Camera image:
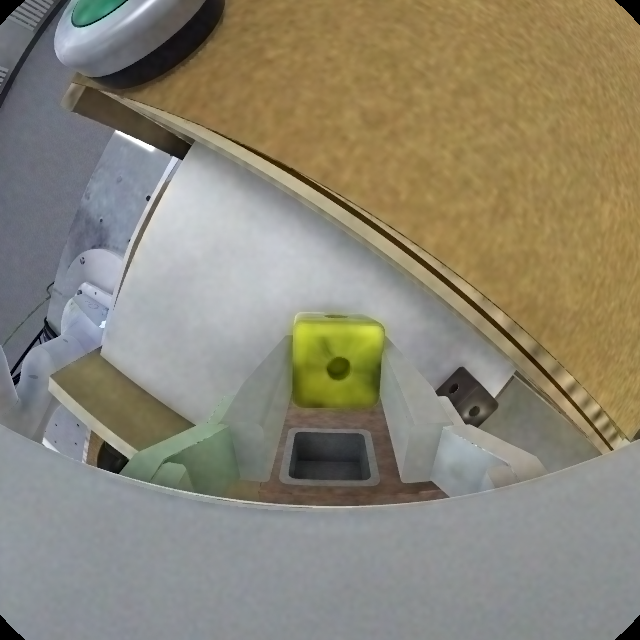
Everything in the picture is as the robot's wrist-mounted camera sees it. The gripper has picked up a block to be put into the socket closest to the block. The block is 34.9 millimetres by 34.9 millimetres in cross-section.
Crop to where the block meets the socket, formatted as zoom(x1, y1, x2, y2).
zoom(200, 240, 490, 530)
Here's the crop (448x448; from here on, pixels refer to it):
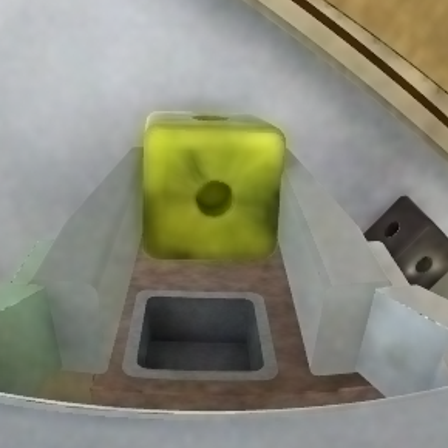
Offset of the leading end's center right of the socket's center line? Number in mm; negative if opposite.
-0.3
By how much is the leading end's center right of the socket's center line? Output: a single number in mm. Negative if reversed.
-0.3
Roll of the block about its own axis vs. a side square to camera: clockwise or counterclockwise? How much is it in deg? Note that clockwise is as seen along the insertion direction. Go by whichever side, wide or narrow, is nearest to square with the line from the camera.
counterclockwise, 7 degrees
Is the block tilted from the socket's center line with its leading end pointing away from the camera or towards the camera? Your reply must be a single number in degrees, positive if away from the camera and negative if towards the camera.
-6
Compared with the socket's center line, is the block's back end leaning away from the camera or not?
yes
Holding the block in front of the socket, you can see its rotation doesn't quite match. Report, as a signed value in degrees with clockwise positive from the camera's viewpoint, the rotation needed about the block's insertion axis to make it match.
+5 degrees
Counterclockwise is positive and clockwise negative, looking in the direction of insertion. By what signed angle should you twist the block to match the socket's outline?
-5°
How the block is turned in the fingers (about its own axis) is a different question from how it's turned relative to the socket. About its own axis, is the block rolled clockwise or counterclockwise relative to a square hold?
counterclockwise
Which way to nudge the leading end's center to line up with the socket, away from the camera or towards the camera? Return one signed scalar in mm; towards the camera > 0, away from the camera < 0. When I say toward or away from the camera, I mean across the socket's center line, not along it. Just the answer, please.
3.0
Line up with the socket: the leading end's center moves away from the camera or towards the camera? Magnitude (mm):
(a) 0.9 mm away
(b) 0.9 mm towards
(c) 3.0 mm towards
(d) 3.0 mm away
c
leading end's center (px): [204, 239]
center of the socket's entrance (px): [200, 331]
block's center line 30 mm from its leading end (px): [209, 136]
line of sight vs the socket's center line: 50 degrees
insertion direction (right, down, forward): [-0.03, 0.97, 0.25]
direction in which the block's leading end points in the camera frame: [-0.04, 0.99, 0.14]
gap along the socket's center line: 31.9 mm
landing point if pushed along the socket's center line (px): [199, 325]
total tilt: 6 degrees
